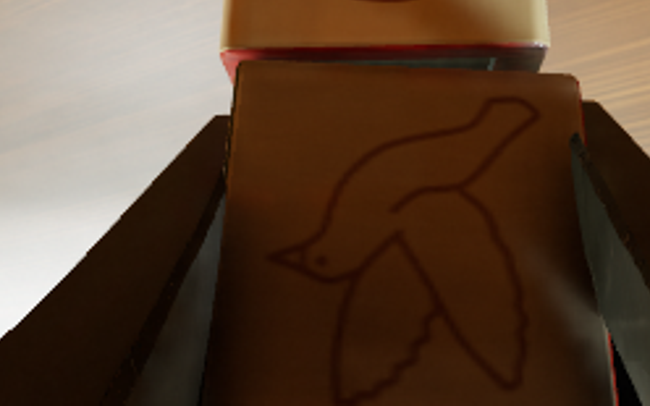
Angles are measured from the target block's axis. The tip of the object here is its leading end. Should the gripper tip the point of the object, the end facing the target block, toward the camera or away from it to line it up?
Toward the camera

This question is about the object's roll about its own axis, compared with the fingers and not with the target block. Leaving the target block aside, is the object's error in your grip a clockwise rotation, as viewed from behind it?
Yes

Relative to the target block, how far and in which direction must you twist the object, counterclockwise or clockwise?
Twist it 7° counterclockwise.

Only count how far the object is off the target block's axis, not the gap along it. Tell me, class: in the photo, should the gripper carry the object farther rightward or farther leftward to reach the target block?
It should carry it farther leftward.

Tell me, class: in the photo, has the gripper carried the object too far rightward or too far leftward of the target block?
It has carried it too far rightward.

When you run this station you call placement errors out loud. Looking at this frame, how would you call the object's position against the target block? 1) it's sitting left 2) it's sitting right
2
